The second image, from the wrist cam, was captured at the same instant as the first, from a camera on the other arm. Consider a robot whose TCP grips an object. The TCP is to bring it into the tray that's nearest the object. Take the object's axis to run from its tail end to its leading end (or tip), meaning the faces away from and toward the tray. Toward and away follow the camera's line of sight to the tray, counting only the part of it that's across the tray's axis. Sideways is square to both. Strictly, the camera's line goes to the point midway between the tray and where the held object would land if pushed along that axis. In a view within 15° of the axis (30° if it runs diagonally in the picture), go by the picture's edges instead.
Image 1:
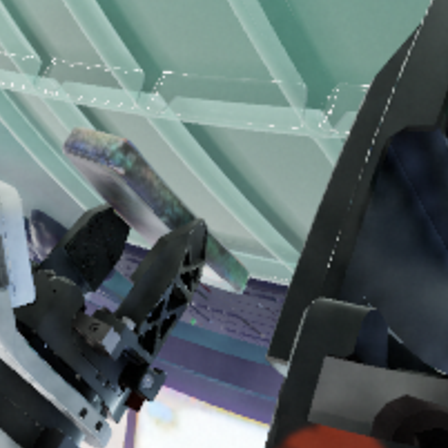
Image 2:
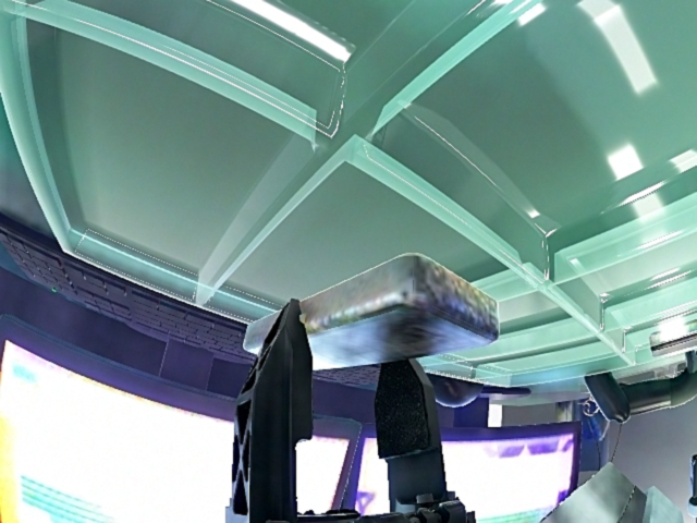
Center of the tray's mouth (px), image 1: (176, 204)
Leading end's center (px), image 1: (165, 206)
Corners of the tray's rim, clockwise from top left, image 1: (42, 97), (144, 116), (306, 285), (199, 260)
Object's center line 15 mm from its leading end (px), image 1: (153, 231)
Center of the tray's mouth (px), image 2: (325, 302)
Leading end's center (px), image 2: (346, 316)
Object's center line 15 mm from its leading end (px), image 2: (341, 352)
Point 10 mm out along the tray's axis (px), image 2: (321, 324)
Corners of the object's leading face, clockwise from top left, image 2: (247, 322), (414, 244), (501, 299), (317, 345)
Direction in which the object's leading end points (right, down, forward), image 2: [0.13, -0.87, 0.48]
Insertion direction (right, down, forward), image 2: [0.13, -0.88, 0.46]
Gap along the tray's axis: 7.0 mm
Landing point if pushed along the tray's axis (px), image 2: (348, 300)
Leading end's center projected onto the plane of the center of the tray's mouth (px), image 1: (171, 194)
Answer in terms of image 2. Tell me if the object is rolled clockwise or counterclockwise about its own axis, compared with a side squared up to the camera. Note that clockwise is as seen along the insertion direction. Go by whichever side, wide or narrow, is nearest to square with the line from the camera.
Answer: Clockwise
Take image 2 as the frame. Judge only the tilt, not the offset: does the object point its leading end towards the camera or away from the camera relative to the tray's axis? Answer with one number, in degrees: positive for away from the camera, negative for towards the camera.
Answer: 1
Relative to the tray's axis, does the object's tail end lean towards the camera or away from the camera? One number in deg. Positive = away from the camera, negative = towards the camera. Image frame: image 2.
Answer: -1
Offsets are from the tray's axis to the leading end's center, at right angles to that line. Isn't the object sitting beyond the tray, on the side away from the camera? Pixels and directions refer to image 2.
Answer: No
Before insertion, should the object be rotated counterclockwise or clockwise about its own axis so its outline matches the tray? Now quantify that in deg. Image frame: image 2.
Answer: Counterclockwise, 2 deg
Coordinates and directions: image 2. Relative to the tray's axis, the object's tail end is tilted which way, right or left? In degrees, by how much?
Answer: 0 deg
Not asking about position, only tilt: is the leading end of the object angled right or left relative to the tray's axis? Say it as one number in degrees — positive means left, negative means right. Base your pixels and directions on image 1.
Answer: -1
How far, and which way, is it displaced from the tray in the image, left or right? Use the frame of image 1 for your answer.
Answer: 4.4 mm left
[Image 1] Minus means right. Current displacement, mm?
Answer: 4.4 mm
